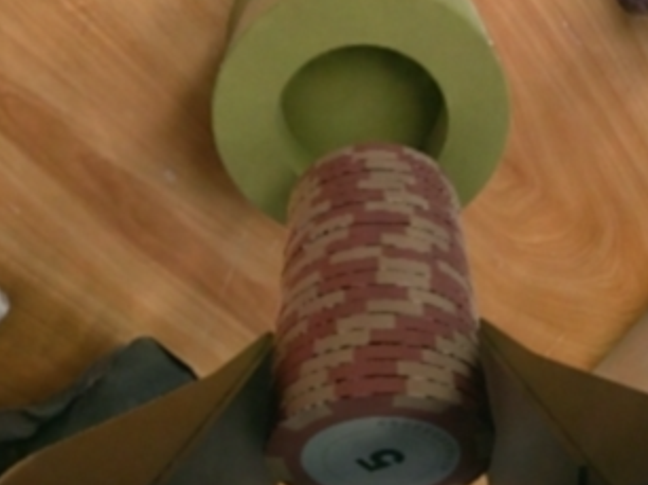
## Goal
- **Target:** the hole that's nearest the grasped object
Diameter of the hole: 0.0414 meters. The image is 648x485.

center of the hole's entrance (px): (361, 126)
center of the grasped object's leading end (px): (373, 211)
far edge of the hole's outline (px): (364, 199)
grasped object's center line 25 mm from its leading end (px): (376, 288)
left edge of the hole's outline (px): (274, 129)
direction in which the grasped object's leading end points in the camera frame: [0.04, -0.52, 0.86]
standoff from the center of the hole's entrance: 11 mm
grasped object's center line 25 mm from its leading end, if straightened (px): (376, 281)
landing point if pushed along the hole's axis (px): (372, 186)

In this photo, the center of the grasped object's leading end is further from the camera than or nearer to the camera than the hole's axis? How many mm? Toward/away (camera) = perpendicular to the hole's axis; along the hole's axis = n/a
17 mm further

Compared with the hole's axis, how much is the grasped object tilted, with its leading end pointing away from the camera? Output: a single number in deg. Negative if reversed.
-5

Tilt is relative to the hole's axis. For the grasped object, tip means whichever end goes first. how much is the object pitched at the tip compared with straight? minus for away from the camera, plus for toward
+5°

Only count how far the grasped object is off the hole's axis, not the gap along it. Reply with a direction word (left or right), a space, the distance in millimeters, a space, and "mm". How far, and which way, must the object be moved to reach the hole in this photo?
left 2 mm

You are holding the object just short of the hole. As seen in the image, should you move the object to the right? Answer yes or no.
No
